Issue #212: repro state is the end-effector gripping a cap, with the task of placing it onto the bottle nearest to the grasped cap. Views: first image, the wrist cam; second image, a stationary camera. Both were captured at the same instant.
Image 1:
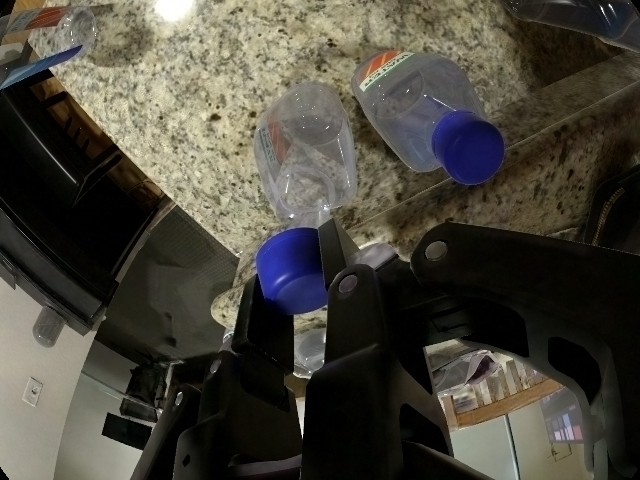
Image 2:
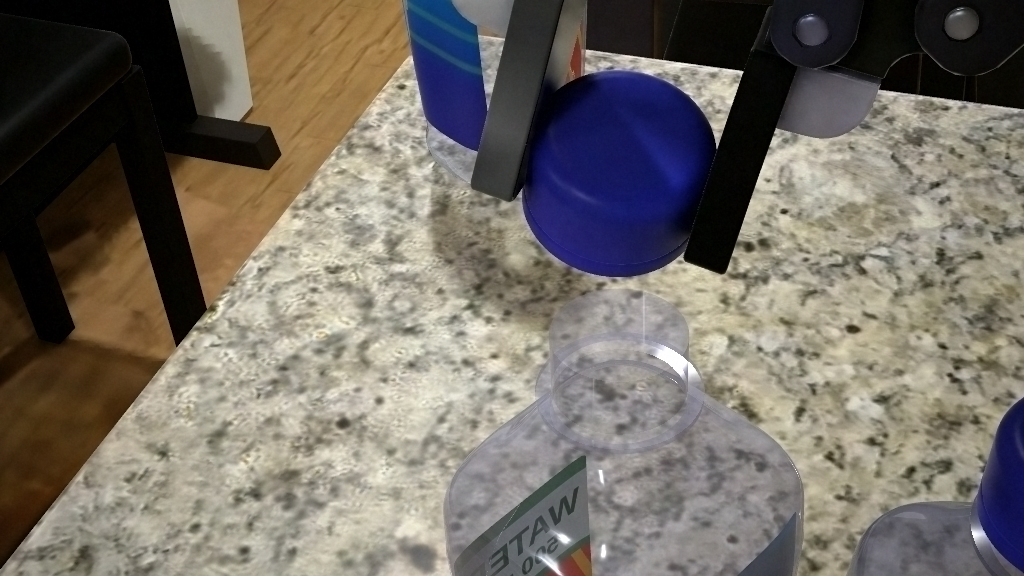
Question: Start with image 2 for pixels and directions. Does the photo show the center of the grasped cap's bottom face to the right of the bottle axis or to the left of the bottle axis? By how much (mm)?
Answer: left, 1.1 mm

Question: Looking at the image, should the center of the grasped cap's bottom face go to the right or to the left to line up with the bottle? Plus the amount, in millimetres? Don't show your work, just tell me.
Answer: right, 1.1 mm

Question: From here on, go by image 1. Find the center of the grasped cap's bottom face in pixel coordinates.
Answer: (294, 256)

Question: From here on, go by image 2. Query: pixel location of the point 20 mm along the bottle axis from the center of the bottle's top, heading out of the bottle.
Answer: (618, 247)

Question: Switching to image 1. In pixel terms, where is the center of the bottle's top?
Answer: (302, 211)

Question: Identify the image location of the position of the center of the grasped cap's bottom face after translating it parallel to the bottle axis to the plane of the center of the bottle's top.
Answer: (299, 211)

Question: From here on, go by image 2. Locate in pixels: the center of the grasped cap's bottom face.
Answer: (611, 201)

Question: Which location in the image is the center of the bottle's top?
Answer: (618, 332)

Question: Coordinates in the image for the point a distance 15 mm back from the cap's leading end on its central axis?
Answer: (624, 147)

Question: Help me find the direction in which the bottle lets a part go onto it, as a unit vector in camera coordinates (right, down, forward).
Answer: [0.06, 0.76, 0.65]

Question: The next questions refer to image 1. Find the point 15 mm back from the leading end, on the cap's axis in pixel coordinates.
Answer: (306, 287)

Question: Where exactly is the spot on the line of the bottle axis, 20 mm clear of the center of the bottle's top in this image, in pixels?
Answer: (299, 240)

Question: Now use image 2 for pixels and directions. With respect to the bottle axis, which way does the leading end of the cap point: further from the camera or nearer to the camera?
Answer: further

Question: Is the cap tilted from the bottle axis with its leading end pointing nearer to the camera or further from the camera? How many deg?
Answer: further, 18°

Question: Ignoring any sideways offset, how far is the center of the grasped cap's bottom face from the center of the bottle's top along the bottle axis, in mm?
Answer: 29.3 mm

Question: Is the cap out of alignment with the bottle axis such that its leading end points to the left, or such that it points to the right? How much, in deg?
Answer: left, 8°

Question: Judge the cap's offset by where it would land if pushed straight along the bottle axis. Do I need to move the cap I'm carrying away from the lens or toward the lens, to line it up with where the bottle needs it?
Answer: I need to move it toward the lens.

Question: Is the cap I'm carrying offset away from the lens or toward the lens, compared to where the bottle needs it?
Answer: It's offset away from the lens.

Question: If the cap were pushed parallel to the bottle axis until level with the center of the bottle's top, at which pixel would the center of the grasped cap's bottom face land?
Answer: (612, 328)

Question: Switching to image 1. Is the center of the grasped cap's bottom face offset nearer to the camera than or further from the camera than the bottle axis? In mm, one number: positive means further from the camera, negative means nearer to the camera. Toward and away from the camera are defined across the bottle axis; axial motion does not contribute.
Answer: 0.4

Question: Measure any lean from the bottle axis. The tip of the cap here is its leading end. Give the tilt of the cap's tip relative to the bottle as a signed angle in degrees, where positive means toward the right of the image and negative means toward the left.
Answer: -19°

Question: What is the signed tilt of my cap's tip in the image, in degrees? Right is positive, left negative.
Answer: -19°
